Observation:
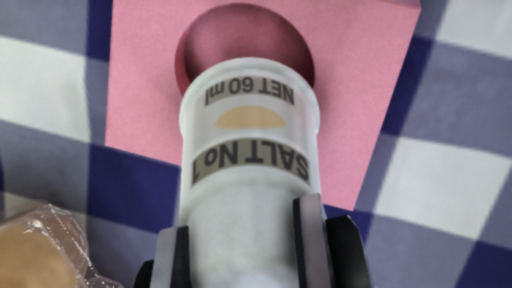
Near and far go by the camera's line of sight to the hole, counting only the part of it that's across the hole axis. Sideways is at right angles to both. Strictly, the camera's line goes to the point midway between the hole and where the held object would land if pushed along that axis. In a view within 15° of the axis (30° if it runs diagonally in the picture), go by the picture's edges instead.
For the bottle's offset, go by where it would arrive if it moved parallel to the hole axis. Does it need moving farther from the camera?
No.
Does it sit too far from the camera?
Yes.
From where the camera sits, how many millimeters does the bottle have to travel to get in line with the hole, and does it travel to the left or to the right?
8 mm, to the left
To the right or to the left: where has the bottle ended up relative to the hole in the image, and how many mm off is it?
To the right, 8 mm
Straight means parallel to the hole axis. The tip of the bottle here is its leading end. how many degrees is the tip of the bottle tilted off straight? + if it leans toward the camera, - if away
+3°
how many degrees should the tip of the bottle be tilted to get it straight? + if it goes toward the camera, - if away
-3°
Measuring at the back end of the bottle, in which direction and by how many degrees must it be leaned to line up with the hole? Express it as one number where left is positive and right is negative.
+14°
